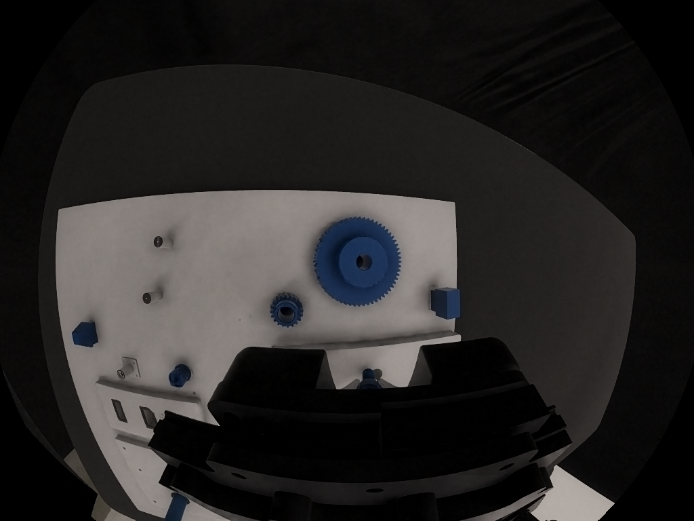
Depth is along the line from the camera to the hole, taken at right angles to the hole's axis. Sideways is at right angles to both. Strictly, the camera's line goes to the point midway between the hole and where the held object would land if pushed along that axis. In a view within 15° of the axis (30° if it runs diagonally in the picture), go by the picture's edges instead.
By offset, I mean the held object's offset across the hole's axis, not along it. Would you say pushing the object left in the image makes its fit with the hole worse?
Yes
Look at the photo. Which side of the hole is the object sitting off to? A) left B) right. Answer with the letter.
A
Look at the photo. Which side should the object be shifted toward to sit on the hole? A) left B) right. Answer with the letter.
B
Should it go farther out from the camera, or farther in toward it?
Farther out from the camera, 7 mm.
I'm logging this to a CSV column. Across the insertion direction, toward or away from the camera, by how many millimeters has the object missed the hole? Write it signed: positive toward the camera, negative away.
7
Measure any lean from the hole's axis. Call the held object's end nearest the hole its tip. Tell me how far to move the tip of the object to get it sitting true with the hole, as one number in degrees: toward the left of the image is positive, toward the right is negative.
13°
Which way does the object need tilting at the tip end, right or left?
Left
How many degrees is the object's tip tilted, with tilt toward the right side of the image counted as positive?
13°
